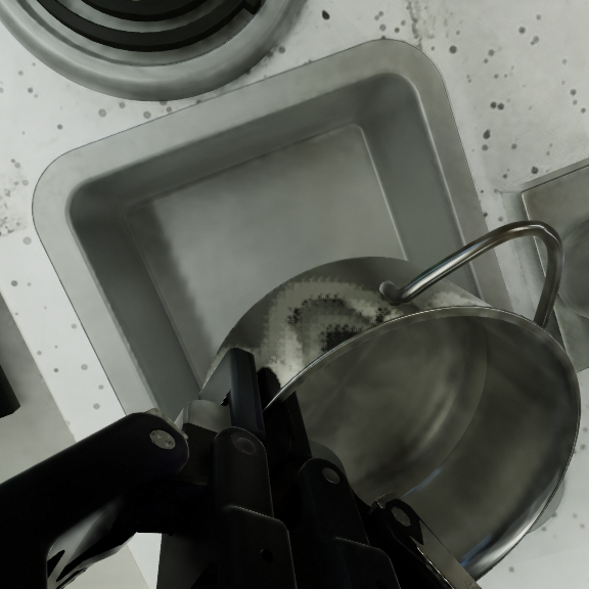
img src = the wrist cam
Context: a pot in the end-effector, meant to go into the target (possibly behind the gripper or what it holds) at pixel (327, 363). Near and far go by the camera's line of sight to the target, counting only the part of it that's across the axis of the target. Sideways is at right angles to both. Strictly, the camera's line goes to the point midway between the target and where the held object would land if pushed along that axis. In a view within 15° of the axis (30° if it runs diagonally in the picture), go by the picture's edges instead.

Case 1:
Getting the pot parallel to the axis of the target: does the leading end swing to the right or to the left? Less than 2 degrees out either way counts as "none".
right
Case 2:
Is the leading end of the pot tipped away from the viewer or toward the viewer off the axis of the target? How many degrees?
20.4 degrees toward
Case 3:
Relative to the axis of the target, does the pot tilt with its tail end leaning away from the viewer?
yes
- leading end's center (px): (340, 385)
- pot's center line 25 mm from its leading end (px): (366, 422)
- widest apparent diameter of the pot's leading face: 257 px
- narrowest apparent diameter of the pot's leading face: 197 px
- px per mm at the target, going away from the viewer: 2.1
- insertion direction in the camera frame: [-0.14, -0.15, 0.98]
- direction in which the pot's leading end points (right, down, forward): [-0.35, -0.41, 0.84]
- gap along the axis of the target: 33.7 mm
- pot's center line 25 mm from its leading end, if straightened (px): (352, 406)
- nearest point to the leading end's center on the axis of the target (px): (340, 386)
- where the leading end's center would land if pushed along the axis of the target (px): (328, 362)
